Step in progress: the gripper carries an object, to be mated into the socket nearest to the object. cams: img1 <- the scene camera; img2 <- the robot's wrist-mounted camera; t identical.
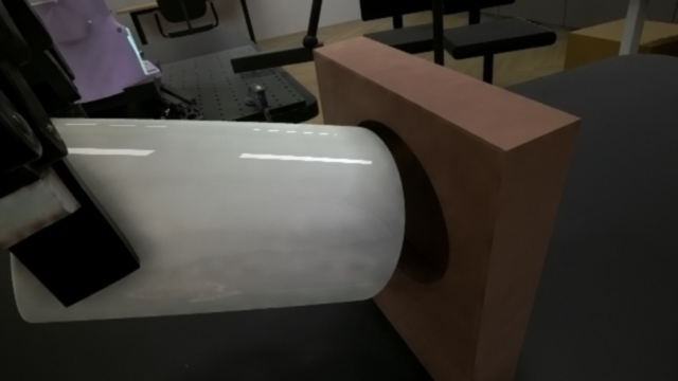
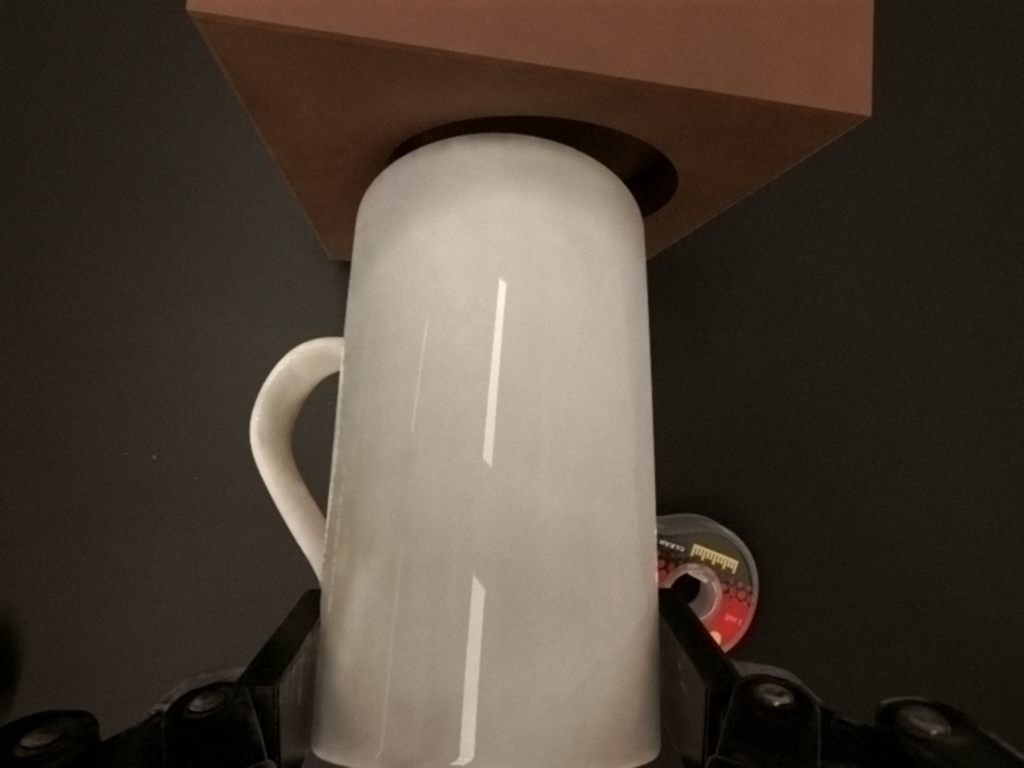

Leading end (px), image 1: (352, 212)
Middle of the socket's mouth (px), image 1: (391, 204)
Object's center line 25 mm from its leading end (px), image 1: (307, 213)
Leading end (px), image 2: (500, 248)
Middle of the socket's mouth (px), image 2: (530, 190)
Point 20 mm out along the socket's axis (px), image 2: (527, 255)
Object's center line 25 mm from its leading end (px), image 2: (498, 317)
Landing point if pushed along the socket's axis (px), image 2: (503, 190)
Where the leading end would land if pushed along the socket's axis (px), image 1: (383, 199)

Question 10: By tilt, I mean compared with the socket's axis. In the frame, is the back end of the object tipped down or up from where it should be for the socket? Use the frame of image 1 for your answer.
up

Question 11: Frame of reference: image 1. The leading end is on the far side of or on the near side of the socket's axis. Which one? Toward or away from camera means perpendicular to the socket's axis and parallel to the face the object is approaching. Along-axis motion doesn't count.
Far side

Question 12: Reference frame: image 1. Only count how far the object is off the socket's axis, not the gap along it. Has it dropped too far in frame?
No

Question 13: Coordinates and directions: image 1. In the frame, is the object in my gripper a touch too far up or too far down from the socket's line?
up

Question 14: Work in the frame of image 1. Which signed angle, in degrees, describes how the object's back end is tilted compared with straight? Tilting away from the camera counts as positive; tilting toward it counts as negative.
-15°

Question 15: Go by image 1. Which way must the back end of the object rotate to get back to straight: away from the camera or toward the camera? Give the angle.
Away from the camera, 15°

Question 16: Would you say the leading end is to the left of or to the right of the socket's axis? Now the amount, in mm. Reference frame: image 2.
8 mm left

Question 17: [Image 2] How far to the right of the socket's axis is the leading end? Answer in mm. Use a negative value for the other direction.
-8
